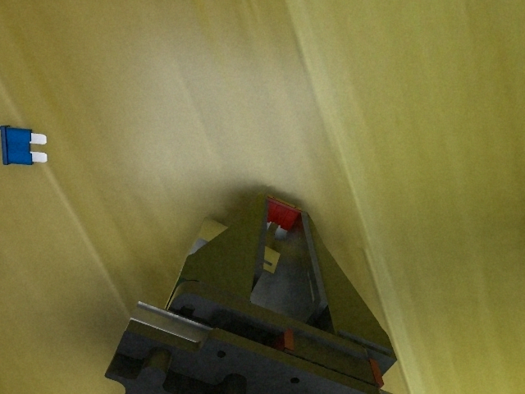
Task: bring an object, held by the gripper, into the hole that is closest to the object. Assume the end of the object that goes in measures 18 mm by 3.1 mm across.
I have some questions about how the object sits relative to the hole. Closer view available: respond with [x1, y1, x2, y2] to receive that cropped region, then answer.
[220, 190, 330, 300]
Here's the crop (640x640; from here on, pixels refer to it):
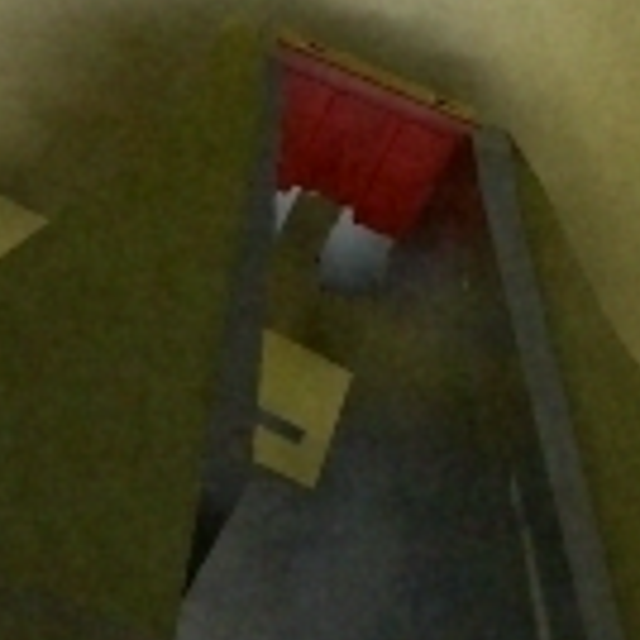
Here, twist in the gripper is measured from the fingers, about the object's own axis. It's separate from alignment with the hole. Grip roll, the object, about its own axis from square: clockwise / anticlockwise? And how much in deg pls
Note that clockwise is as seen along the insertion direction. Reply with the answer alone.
clockwise, 3°
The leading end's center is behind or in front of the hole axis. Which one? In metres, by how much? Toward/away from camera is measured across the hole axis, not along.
behind, 0.002 m
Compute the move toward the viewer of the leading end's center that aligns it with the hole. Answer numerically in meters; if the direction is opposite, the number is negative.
0.002
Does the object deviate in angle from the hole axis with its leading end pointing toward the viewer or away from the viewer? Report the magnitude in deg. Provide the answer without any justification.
away, 1°
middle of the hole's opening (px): [215, 394]
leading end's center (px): [285, 273]
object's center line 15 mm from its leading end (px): [358, 122]
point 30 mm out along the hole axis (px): [388, 106]
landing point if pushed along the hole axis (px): [217, 387]
